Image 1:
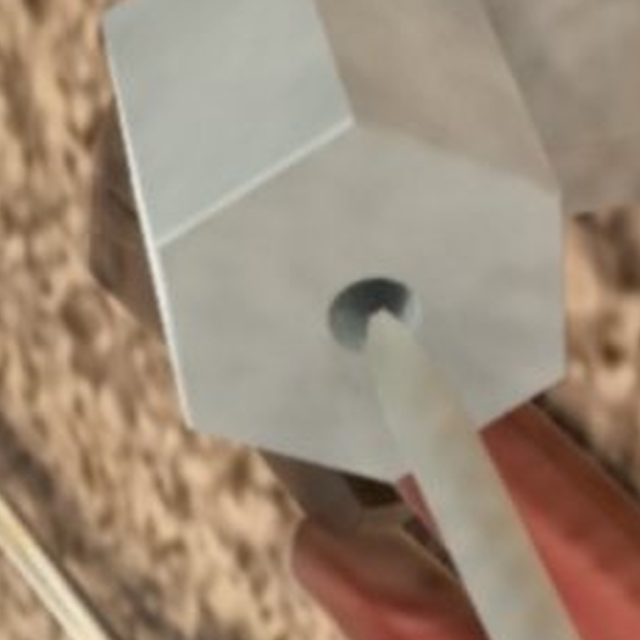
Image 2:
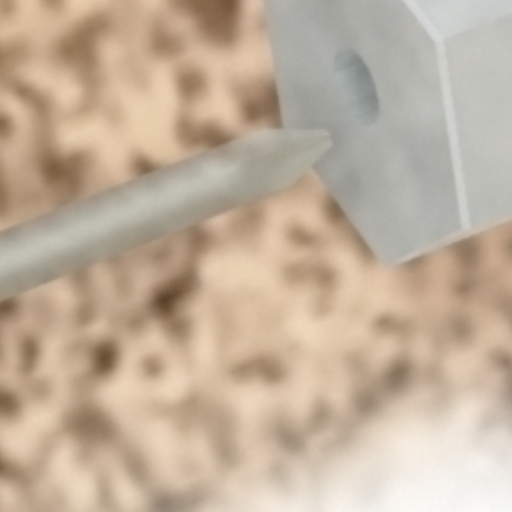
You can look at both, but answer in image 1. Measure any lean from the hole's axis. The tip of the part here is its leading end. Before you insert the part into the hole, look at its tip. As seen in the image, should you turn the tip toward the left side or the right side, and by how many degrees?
The right side, 6 degrees
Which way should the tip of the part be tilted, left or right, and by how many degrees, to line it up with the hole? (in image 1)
Right, 6 degrees
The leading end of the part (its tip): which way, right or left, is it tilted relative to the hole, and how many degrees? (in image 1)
Left, 6°
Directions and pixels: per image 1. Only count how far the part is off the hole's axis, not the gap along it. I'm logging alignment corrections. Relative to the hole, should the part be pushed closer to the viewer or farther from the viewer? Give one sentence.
It should be pushed farther from the viewer.
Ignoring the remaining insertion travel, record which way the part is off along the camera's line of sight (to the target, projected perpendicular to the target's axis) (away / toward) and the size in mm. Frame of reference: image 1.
Toward, 3.6 mm
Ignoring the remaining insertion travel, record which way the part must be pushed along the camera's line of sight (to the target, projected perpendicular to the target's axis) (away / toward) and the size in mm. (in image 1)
Away, 3.6 mm
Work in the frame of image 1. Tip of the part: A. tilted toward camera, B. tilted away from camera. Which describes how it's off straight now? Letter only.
A
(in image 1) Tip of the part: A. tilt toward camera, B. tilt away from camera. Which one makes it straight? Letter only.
B
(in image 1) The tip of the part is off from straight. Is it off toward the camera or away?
toward
